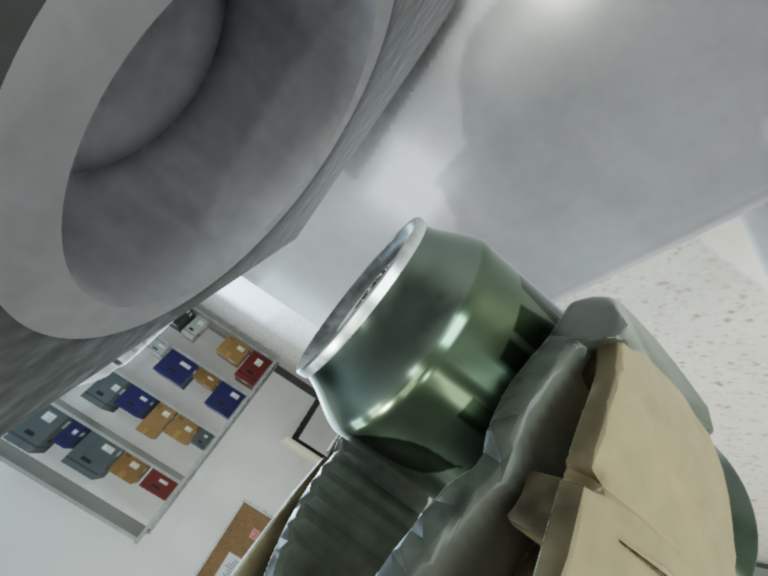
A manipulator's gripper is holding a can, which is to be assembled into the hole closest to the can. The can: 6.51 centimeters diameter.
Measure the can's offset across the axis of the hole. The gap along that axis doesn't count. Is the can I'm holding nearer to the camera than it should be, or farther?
It's farther than it should be.

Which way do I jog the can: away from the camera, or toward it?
toward

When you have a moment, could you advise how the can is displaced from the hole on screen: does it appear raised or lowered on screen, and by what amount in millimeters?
Lowered, 9.4 mm

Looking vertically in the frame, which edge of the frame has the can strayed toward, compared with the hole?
The bottom edge

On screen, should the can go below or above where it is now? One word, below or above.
above
